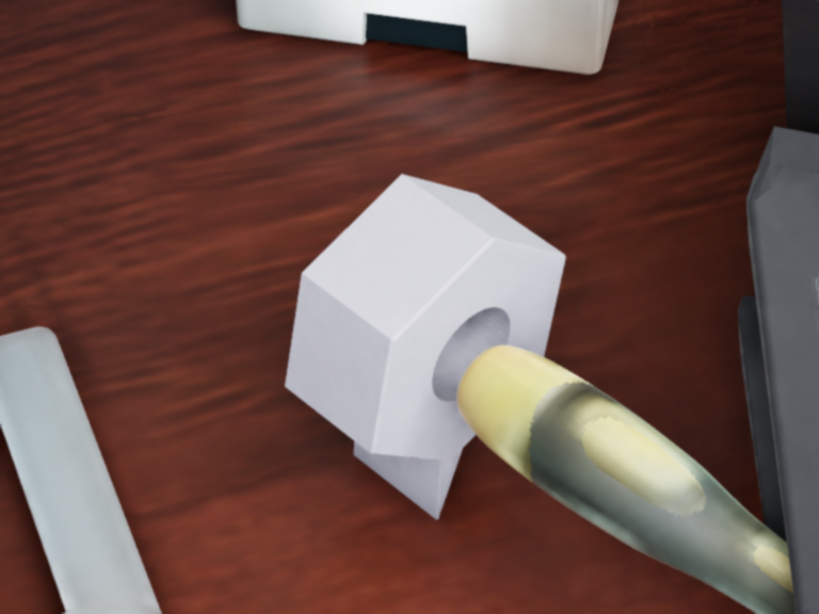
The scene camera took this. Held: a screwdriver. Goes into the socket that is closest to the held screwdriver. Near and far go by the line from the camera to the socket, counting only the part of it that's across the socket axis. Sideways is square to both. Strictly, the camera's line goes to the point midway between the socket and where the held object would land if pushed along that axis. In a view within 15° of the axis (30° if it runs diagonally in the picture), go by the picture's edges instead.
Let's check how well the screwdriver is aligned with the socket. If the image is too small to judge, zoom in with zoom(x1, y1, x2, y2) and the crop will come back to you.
zoom(340, 170, 770, 600)
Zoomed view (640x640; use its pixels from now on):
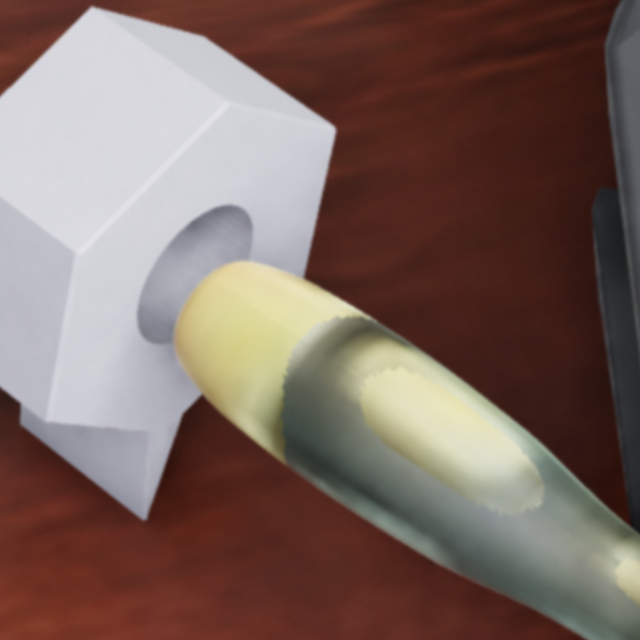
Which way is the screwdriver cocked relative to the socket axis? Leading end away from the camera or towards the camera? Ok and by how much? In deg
Towards, 6°
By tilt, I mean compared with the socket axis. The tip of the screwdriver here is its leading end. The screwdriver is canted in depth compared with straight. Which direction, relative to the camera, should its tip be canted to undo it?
Away from the camera
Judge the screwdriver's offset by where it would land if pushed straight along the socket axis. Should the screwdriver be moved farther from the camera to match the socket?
Yes
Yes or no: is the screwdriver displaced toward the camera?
Yes
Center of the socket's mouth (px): (195, 275)
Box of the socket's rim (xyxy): [137, 204, 252, 344]
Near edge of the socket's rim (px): (162, 250)
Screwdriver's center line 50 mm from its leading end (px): (522, 525)
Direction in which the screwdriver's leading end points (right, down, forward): [-0.75, -0.52, 0.42]
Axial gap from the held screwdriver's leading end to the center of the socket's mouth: 4.4 mm
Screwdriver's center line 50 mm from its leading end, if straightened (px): (503, 525)
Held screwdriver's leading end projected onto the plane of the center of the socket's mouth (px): (173, 282)
